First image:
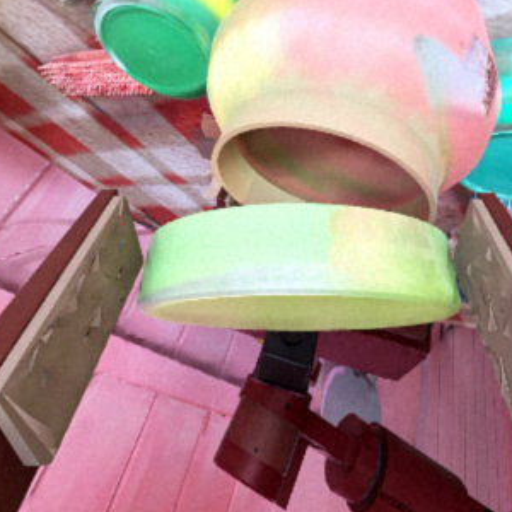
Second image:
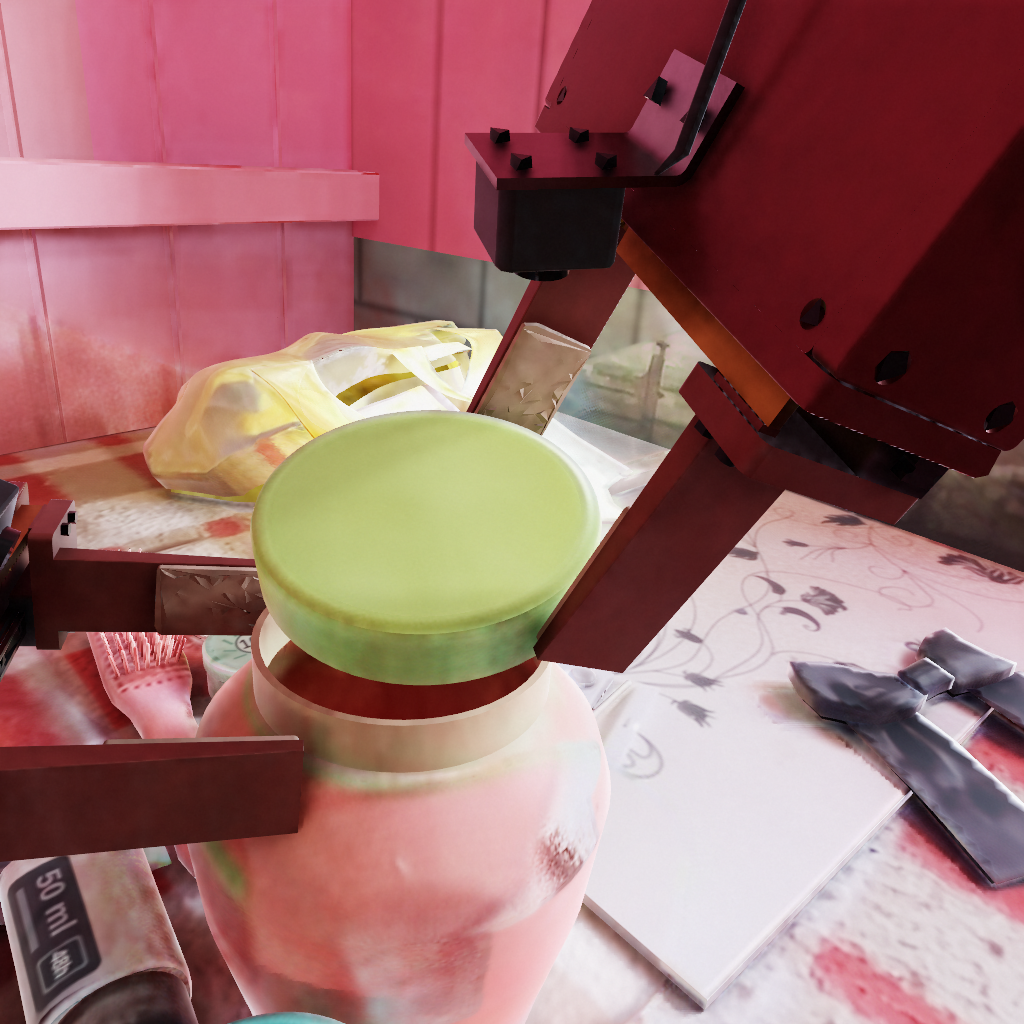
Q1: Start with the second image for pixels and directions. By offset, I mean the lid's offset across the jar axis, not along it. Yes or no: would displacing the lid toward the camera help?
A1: Yes
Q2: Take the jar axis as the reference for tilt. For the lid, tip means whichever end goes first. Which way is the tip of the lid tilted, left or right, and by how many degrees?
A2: Right, 3 degrees
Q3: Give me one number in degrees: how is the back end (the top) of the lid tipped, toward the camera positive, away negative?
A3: +16°
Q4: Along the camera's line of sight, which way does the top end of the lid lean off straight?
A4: Toward the camera
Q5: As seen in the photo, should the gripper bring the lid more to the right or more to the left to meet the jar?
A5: It should bring it more to the left.
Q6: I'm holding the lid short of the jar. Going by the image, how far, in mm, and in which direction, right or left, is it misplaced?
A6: 5.6 mm, right
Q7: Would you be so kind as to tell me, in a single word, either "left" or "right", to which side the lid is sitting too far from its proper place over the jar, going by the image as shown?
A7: right
